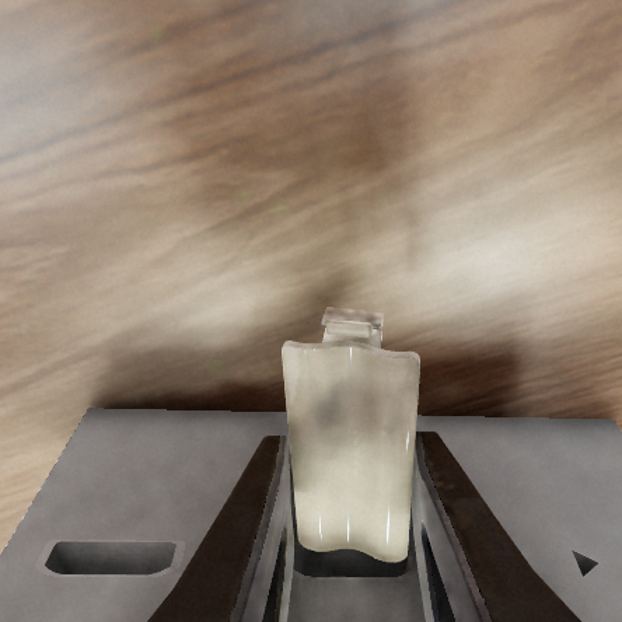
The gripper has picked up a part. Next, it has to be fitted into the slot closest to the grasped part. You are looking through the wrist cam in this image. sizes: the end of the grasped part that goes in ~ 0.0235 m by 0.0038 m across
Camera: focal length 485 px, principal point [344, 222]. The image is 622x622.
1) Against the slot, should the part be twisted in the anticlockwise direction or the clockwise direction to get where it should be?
anticlockwise

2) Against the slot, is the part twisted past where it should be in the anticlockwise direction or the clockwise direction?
clockwise

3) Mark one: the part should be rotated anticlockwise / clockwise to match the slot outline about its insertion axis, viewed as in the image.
anticlockwise

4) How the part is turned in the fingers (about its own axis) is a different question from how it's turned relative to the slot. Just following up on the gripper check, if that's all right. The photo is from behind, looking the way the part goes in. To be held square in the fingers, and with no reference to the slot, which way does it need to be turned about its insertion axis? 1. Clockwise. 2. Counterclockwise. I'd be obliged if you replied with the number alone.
2

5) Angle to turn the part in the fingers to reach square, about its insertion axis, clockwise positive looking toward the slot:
-10°

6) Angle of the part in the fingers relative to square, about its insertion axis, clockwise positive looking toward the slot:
+10°

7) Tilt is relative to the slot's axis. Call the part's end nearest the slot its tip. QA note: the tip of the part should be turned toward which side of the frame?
Left

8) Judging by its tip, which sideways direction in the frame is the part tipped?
Right
